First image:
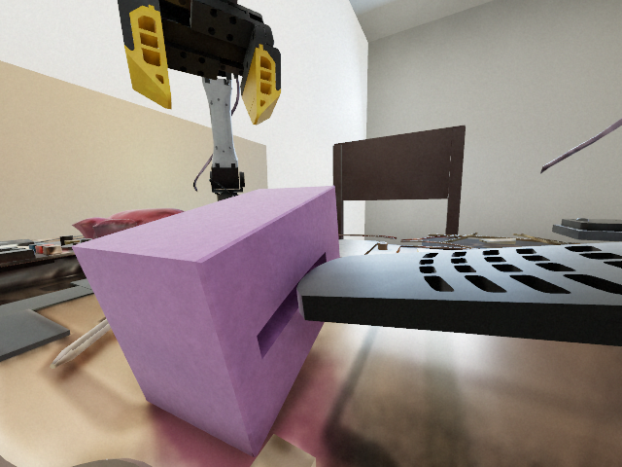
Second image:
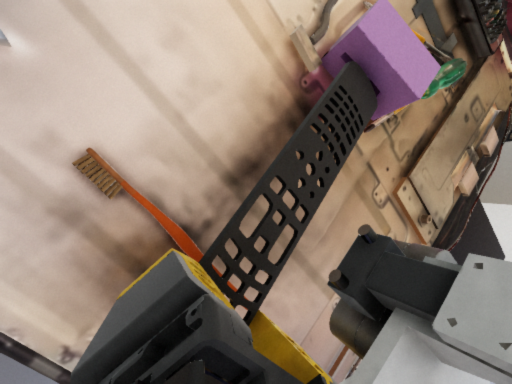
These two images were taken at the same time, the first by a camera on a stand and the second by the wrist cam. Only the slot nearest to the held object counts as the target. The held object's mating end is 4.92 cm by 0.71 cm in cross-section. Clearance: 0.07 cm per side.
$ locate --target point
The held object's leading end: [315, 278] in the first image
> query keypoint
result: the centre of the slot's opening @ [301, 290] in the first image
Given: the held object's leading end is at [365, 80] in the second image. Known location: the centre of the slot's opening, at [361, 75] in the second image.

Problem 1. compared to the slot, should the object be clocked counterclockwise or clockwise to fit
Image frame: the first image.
counterclockwise
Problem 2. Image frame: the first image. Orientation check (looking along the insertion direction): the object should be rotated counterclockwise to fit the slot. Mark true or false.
True
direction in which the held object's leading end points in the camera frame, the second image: [0.53, -0.73, 0.42]
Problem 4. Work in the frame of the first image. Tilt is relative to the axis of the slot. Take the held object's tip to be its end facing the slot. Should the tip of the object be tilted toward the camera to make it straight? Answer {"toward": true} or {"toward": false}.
{"toward": true}
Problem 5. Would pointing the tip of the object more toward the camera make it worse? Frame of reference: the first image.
No
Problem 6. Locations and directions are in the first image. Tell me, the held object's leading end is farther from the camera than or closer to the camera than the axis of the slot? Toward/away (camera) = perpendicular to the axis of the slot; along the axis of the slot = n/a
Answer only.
farther
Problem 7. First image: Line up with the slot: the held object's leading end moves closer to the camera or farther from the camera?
closer
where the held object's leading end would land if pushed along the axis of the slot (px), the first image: [307, 277]
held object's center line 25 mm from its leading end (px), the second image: [354, 97]
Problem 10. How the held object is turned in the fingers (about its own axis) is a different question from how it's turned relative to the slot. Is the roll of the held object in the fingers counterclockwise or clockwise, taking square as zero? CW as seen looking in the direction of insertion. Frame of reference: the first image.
clockwise
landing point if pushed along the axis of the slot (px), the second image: [367, 78]
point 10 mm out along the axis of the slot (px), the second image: [356, 82]
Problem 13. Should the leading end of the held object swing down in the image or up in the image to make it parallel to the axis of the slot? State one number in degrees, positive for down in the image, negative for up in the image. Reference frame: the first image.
-7
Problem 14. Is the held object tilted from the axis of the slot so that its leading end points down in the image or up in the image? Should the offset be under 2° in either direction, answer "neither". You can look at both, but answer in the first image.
down
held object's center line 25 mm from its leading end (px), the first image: [388, 277]
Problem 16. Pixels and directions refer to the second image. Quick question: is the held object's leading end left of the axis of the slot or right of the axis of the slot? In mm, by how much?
6 mm right
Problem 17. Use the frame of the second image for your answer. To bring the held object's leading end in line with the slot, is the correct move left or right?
left
